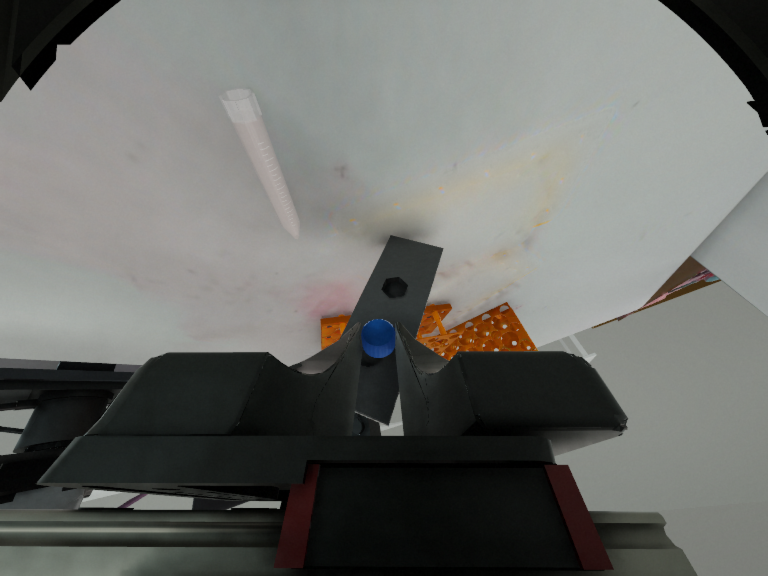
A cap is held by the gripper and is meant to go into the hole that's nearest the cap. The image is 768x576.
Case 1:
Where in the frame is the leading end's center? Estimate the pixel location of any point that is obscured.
(378, 342)

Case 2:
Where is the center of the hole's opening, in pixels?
(368, 350)

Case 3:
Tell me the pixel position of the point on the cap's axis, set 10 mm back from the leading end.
(378, 334)

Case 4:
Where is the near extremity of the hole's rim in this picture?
(371, 366)

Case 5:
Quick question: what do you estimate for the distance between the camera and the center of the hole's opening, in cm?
17.8 cm

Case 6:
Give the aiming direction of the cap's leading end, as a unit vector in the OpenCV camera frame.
[0.03, 0.67, 0.74]

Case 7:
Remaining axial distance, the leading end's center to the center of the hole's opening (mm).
24.3 mm

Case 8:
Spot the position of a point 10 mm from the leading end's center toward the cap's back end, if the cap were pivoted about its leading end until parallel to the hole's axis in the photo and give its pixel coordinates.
(378, 336)

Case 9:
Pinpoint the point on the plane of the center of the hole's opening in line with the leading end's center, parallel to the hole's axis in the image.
(380, 353)

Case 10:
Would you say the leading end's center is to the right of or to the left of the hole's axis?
right

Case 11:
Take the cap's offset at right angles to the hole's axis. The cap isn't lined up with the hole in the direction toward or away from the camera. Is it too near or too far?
Too near

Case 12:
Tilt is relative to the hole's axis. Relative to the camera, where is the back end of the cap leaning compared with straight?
Away from the camera

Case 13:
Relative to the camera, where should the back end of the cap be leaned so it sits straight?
Toward the camera
